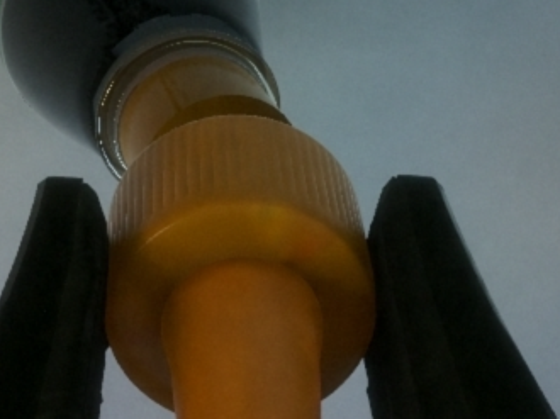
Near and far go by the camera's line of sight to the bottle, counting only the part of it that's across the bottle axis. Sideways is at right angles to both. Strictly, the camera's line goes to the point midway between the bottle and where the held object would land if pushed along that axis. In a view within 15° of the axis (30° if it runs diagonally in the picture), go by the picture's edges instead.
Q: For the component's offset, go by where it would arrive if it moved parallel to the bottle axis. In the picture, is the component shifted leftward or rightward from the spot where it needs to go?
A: It's shifted leftward.
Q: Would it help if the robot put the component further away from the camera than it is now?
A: Yes
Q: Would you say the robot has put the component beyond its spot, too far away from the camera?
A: No
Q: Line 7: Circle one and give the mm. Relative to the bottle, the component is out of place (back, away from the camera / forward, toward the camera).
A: Forward, toward the camera, 7 mm
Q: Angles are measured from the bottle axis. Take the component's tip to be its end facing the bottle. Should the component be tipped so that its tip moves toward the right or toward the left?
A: Its tip should move toward the left.
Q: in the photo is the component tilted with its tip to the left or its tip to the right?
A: right
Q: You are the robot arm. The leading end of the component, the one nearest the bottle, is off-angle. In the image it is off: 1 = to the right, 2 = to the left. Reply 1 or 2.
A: 1
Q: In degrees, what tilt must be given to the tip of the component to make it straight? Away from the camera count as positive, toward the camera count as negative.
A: -7°
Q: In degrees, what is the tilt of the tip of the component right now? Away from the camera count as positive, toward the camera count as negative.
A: +7°
